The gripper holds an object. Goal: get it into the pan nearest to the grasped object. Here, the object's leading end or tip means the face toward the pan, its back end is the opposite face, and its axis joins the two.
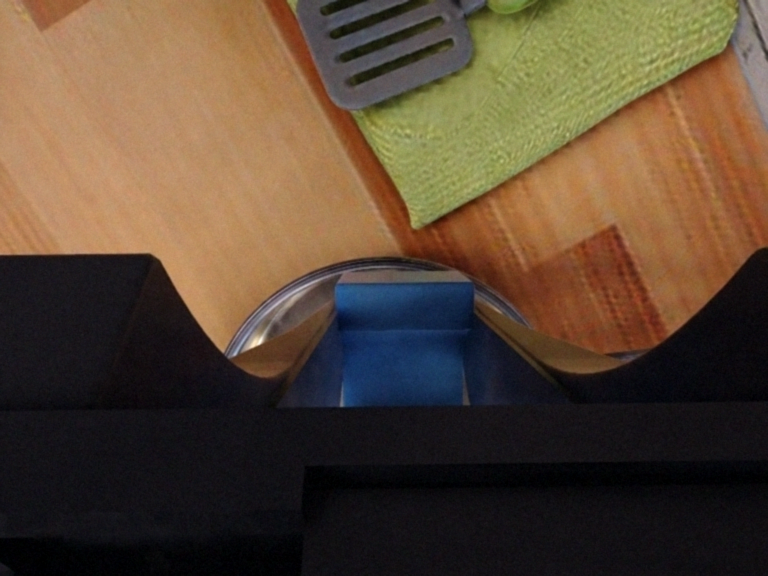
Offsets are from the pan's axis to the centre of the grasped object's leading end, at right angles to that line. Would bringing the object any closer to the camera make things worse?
Yes
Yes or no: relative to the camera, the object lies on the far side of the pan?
No
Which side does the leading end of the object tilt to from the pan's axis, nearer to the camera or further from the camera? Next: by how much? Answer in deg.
6° further
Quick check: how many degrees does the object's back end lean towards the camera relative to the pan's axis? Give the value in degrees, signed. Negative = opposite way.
+6
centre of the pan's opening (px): [386, 433]
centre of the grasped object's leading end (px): [401, 384]
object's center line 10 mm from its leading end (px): [403, 395]
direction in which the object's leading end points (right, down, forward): [0.00, -0.12, 0.99]
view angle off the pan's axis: 25°
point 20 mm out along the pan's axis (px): [386, 468]
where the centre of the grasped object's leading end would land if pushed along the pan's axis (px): [401, 377]
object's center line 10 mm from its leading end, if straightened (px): [402, 399]
